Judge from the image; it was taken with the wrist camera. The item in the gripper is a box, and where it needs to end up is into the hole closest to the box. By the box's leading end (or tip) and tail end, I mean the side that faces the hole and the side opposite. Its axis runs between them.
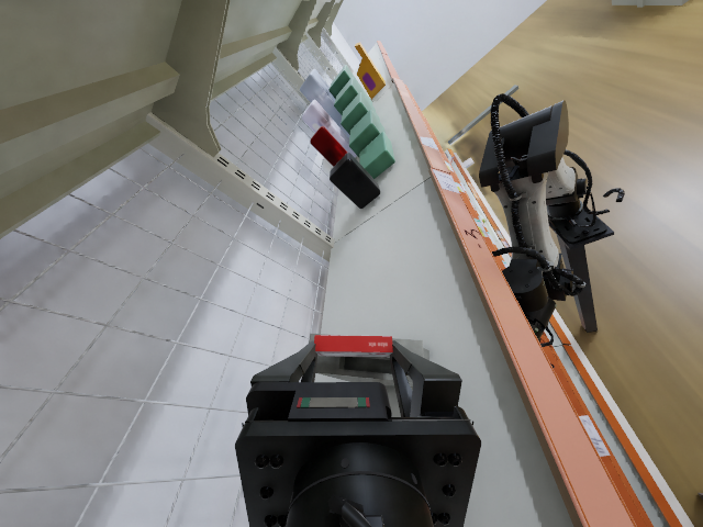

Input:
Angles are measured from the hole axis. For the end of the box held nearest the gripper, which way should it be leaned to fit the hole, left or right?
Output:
left
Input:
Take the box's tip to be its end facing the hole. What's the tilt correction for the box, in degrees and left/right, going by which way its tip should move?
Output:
11° right
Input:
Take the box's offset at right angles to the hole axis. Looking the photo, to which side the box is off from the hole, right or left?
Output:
Left
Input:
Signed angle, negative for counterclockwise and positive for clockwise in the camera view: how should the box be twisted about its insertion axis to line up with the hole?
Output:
4°
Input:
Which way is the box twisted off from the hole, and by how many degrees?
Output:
Counterclockwise, 4°
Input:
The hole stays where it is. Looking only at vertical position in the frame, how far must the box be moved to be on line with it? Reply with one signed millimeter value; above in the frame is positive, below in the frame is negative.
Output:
-13.0 mm
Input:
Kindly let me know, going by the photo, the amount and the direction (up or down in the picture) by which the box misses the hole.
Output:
Up, 13.0 mm
